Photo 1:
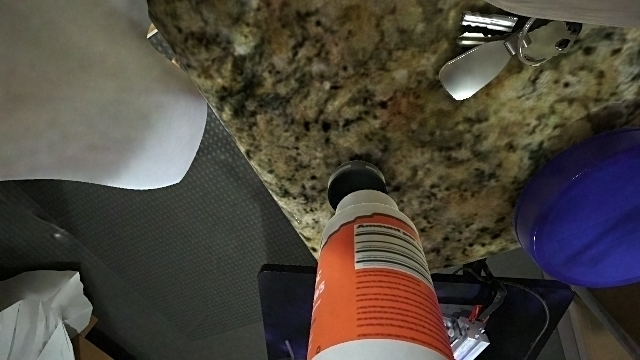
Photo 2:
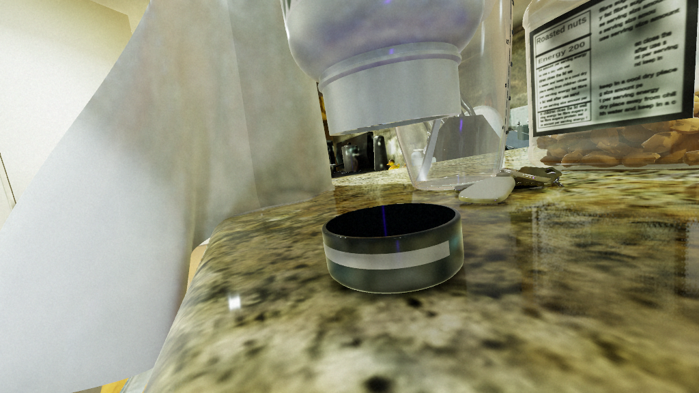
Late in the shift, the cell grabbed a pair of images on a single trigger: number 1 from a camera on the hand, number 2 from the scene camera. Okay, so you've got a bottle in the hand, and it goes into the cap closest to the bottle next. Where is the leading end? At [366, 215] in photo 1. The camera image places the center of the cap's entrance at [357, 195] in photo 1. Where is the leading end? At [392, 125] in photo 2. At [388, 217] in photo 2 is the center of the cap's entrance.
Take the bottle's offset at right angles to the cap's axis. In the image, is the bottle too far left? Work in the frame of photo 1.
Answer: No
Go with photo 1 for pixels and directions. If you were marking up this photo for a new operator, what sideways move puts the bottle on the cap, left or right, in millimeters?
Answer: Left, 4.7 mm
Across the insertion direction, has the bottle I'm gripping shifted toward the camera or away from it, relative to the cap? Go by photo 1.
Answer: It has shifted toward the camera.
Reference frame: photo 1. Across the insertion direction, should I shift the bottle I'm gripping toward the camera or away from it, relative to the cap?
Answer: I should shift it away from the camera.
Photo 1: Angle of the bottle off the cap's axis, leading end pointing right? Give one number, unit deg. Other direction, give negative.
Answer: 1
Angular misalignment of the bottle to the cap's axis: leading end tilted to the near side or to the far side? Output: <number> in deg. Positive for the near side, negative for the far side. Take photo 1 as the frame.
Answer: 3
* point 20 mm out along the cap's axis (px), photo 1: [358, 212]
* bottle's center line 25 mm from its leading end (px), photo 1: [369, 246]
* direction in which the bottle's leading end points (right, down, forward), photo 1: [0.08, -0.52, 0.85]
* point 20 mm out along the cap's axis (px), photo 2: [380, 149]
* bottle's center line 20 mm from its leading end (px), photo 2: [383, 51]
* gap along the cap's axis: 26.2 mm
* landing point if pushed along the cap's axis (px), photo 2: [402, 213]
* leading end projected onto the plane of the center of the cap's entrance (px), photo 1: [364, 192]
